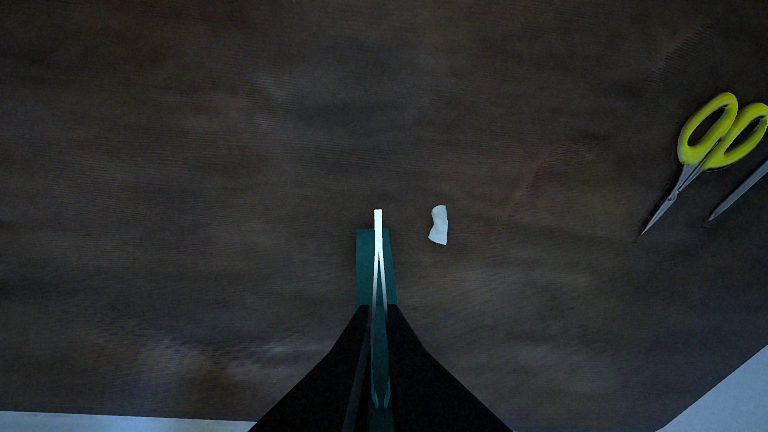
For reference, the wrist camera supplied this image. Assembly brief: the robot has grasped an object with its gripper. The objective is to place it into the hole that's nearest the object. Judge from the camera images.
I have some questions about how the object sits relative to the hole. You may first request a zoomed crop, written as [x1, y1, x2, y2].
[330, 332, 430, 432]
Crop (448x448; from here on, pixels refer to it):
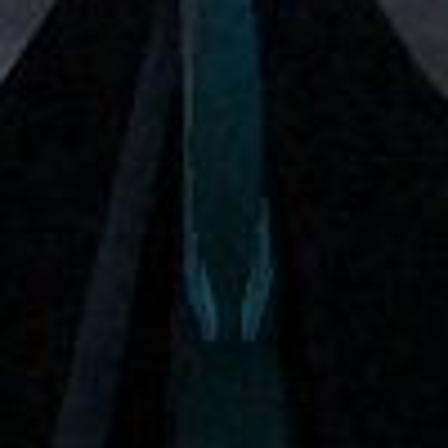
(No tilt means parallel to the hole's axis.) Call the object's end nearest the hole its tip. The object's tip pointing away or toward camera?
toward
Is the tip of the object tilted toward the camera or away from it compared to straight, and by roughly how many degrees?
Toward the camera, 8°
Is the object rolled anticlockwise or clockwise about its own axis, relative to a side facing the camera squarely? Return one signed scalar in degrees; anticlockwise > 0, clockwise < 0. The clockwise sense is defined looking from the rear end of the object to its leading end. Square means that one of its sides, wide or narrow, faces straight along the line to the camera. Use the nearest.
1
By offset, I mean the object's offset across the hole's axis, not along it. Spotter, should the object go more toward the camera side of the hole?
No
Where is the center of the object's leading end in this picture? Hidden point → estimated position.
[229, 326]
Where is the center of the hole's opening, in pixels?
[248, 322]
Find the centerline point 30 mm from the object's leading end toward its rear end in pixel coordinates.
[224, 66]
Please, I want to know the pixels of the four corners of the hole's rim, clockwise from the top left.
[190, 278], [299, 272], [309, 368], [193, 376]
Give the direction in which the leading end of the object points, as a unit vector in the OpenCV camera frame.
[0.01, 0.91, 0.42]
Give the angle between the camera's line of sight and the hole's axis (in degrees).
27 degrees
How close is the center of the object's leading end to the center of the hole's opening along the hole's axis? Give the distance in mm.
7 mm
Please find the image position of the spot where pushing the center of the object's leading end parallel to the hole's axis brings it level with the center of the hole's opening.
[229, 370]
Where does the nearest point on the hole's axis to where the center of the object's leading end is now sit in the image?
[248, 278]
